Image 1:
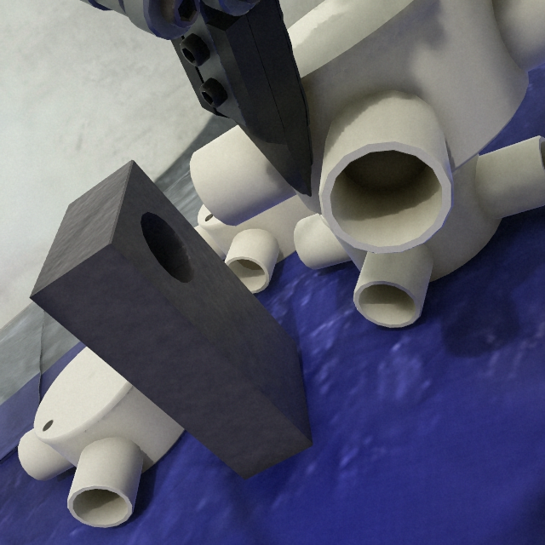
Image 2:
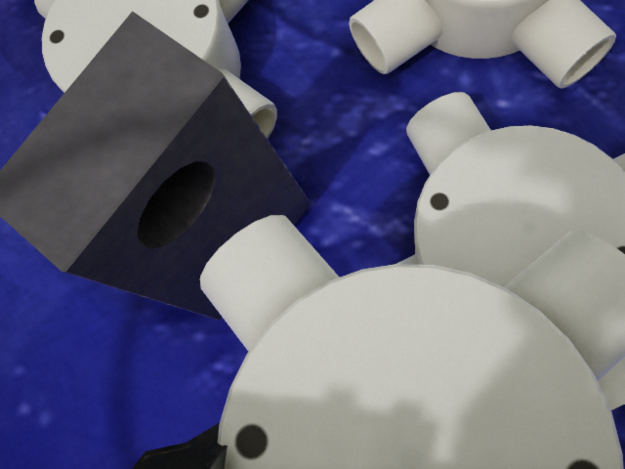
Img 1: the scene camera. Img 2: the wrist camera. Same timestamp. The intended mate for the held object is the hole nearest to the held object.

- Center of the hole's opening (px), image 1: (168,247)
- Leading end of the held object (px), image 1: (216,189)
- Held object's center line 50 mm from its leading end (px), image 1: (365,103)
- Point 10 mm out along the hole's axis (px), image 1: (194,230)
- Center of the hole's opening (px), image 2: (178,205)
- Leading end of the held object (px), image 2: (244,252)
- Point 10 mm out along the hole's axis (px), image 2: (207,229)
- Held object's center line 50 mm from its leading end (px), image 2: (394,435)
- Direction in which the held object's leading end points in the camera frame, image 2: [-0.63, -0.72, 0.31]
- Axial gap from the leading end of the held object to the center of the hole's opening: 23.5 mm
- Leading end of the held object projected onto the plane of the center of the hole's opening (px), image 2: (170,193)
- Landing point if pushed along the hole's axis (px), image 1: (154,230)
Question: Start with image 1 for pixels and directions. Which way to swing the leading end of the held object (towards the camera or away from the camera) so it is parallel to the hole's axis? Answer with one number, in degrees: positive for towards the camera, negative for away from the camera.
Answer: 11
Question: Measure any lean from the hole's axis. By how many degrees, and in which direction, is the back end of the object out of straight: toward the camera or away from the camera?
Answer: 11°, toward the camera
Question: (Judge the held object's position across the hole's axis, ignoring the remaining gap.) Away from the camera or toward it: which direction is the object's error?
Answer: Toward the camera.
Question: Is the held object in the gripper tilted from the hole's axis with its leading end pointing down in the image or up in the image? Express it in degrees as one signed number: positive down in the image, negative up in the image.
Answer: -4
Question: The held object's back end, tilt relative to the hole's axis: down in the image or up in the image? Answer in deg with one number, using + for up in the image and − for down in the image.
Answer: -4
